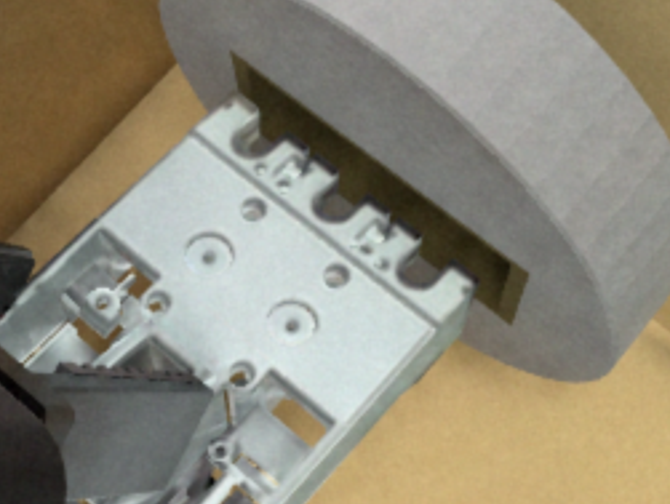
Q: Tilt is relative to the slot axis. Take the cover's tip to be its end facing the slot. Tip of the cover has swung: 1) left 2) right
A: 2
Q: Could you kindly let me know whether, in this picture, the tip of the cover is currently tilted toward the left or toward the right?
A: The tip is tilted toward the right.
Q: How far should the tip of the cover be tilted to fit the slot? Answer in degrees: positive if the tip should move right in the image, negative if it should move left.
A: -2°
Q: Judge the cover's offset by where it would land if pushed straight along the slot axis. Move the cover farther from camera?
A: No
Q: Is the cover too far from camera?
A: Yes
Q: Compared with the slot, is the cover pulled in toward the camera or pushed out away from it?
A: Pushed out
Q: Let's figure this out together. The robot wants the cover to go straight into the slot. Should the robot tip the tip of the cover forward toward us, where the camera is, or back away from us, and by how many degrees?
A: Forward toward us, 6 degrees.
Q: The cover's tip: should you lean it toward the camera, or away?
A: toward
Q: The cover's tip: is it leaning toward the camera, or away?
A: away
